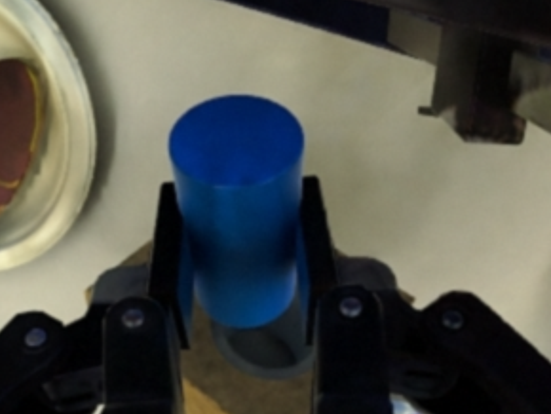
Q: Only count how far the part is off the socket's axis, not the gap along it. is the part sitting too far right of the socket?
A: no
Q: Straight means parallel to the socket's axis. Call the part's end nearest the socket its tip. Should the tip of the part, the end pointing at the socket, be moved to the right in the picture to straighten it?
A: No
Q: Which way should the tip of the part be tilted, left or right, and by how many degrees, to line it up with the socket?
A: Left, 9 degrees
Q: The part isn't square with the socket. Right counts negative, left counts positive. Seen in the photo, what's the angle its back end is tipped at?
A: 9°
